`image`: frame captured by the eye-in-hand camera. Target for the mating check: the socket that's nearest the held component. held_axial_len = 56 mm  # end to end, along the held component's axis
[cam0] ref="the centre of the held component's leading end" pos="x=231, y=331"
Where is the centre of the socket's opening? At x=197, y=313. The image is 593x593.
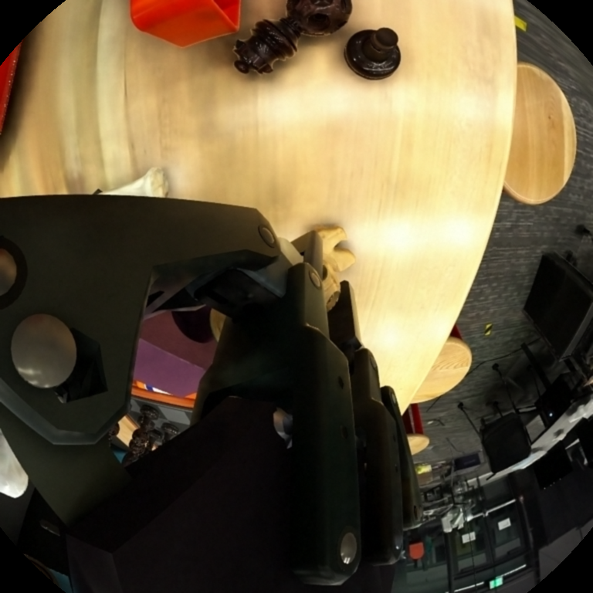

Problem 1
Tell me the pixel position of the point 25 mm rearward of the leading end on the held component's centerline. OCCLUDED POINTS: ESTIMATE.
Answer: x=272, y=308
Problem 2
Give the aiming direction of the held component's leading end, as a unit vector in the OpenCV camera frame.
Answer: [-0.83, 0.47, 0.31]
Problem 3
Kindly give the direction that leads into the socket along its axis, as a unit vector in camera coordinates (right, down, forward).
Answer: [-0.81, 0.45, 0.38]
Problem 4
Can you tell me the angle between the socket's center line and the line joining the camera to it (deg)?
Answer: 47
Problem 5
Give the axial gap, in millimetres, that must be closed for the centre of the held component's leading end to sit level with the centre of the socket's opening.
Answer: 17.7 mm
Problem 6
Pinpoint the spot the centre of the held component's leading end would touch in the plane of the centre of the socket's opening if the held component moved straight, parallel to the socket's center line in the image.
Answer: x=208, y=344
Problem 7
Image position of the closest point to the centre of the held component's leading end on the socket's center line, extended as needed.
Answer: x=218, y=299
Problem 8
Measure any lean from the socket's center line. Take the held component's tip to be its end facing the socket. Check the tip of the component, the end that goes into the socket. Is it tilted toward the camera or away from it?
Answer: Toward the camera
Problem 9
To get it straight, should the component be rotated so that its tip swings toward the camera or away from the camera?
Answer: Away from the camera
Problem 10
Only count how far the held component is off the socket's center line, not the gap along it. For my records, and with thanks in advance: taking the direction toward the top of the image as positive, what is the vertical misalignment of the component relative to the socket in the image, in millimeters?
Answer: -16.8 mm
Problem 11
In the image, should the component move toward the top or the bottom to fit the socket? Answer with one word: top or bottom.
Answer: top
